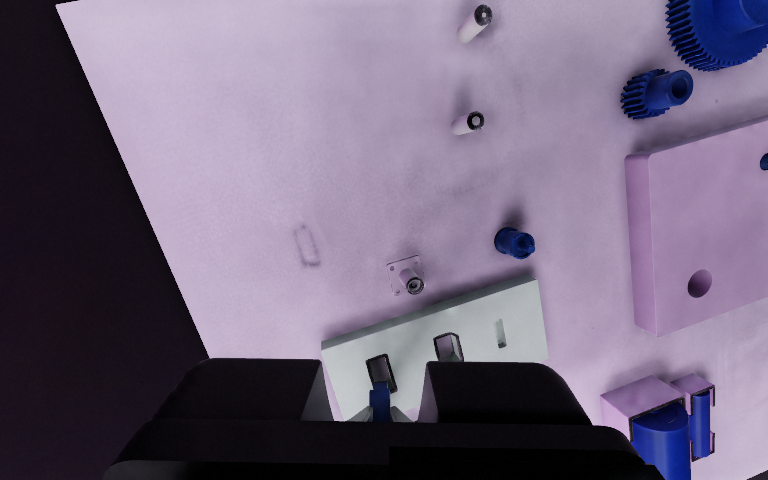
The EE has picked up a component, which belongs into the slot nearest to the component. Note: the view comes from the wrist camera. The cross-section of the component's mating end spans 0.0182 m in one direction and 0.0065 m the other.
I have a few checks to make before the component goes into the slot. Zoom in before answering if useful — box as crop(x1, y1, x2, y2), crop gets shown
crop(320, 330, 440, 450)
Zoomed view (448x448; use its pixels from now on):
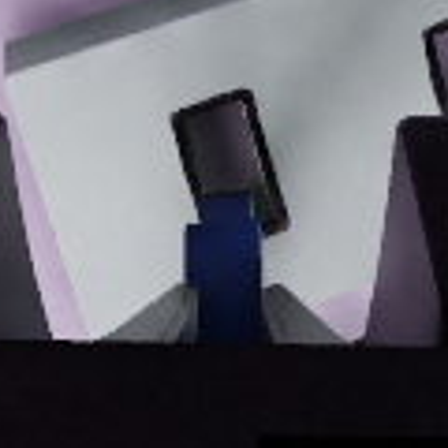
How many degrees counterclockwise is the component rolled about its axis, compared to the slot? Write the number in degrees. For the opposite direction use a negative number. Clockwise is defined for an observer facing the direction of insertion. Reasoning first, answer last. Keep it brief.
Across its leading end, its midline runs from [208, 258] to [257, 254]
Matched to the slot, that would run from [209, 261] to [256, 250]
So it's rolled about 9° clockwise
Answer: -9
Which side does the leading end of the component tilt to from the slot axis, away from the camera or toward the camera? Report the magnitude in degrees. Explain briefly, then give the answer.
Leading end at [233, 256]
10 mm back along its center line: [231, 304]
If it were straight, that would be at [247, 309]
The difference has a component of 8.7 px toward the camera
At about 6.79 px/mm, that's 8.7 / 6.79 = 1.3 mm
Its tail end leans asin(1.3 / 10) = 7° that way, so its leading end points away from the camera
Answer: Away, 7°
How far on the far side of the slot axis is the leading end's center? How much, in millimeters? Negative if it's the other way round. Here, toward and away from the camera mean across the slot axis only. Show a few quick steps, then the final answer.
Leading end at [233, 256], slot at [230, 172]
Gap along the axis ≈ 5.1 mm
Pushed straight in, it lands at [226, 231]
Its miss has a component of 54.4 px away from the camera
Scale that way ≈ 6.38 px/mm
Offset = 54.4 / 6.38 = 8.5 mm
Answer: 8.5
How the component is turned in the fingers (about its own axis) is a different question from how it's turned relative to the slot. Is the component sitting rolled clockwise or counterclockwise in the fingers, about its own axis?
Counterclockwise
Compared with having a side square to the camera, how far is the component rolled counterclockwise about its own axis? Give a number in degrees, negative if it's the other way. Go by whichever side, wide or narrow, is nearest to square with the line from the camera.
8
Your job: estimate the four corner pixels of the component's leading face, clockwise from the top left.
[201, 194], [250, 189], [264, 317], [216, 321]
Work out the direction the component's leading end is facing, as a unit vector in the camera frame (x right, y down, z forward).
[0.02, -0.12, 0.99]
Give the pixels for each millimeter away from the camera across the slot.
6.5
